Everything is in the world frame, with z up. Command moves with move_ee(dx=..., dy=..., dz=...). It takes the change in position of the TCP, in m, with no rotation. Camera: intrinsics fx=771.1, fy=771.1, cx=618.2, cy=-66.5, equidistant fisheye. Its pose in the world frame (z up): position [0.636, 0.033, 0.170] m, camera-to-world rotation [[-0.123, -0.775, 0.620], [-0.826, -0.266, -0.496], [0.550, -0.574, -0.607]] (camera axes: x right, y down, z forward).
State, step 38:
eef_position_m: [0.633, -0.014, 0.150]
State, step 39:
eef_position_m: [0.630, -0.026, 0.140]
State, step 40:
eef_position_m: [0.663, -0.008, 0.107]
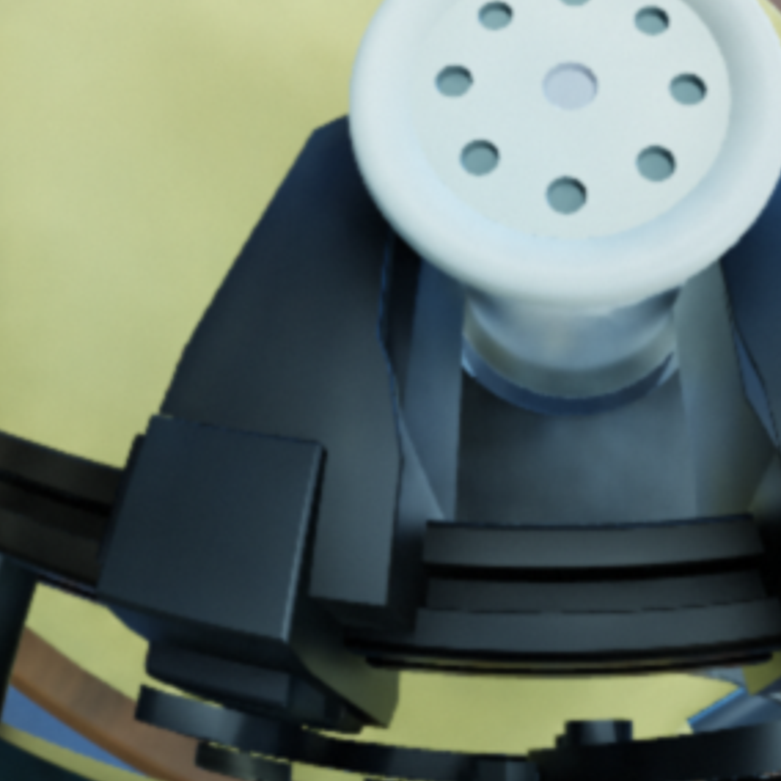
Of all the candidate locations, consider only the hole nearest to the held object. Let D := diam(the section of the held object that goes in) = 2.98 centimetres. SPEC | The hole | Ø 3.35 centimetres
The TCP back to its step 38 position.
move_ee(dx=-0.030, dy=-0.006, dz=0.043)
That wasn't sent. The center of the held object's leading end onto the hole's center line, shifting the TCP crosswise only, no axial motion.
move_ee(dx=0.000, dy=0.000, dz=0.000)
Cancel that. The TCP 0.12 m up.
move_ee(dx=0.000, dy=0.000, dz=0.120)
